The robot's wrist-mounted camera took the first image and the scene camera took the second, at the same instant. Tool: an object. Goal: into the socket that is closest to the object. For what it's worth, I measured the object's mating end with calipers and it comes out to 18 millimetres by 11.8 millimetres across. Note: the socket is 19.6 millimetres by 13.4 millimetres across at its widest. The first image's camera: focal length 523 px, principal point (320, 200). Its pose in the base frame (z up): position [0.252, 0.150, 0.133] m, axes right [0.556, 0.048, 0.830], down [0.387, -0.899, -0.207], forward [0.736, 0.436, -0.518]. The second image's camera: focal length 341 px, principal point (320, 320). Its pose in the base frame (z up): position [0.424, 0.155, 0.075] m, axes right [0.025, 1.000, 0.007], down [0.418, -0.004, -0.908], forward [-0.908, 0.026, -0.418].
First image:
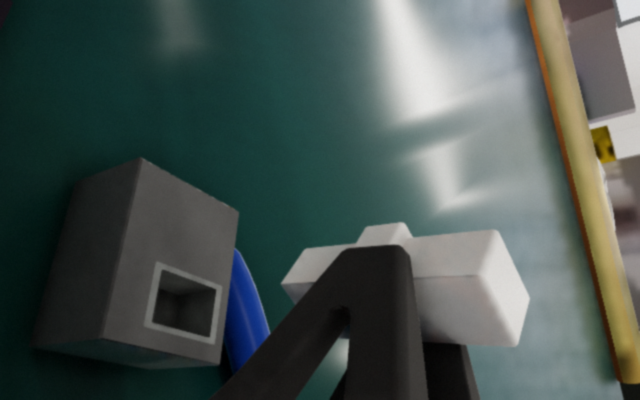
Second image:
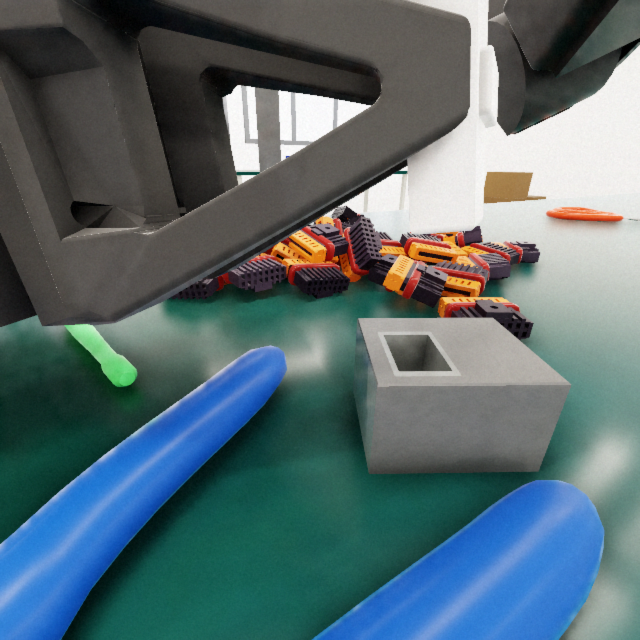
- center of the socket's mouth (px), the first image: (186, 304)
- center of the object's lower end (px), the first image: (310, 293)
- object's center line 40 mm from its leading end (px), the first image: (467, 289)
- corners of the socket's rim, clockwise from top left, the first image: (161, 268), (216, 289), (209, 337), (151, 322)
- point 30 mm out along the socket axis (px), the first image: (277, 291)
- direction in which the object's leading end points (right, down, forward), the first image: [-0.75, 0.14, 0.65]
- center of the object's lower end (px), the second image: (448, 228)
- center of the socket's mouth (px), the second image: (414, 351)
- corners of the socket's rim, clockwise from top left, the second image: (383, 334), (428, 334), (452, 371), (398, 371)
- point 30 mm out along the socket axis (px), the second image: (430, 240)
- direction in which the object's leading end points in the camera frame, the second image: [0.12, 0.94, 0.31]
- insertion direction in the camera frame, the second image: [-0.01, 0.91, 0.42]
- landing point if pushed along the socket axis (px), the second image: (426, 365)
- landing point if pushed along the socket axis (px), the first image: (206, 307)
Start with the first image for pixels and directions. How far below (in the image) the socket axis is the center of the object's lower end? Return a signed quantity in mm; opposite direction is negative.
1.5
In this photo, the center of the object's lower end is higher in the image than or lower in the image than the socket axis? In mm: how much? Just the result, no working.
lower, 1.5 mm
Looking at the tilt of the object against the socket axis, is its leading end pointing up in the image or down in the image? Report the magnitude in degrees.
up, 5°
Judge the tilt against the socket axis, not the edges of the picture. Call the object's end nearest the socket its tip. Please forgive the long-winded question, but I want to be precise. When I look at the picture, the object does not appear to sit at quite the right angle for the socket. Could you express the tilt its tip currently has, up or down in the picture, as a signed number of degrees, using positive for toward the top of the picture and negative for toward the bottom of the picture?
+5°
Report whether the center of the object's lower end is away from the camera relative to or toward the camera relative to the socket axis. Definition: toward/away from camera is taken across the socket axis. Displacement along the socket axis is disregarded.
away
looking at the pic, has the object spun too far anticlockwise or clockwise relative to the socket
clockwise
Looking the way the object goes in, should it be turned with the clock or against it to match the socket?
Against it
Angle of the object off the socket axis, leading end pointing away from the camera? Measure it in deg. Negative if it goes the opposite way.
9
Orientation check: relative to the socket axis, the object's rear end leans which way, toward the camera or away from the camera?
toward
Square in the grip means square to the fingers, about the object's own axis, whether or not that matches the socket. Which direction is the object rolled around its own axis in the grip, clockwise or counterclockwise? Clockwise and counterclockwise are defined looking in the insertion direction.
clockwise
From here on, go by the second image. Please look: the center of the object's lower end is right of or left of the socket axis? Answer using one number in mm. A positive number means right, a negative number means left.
3.4
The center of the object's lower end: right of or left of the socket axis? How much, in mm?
right, 3.4 mm
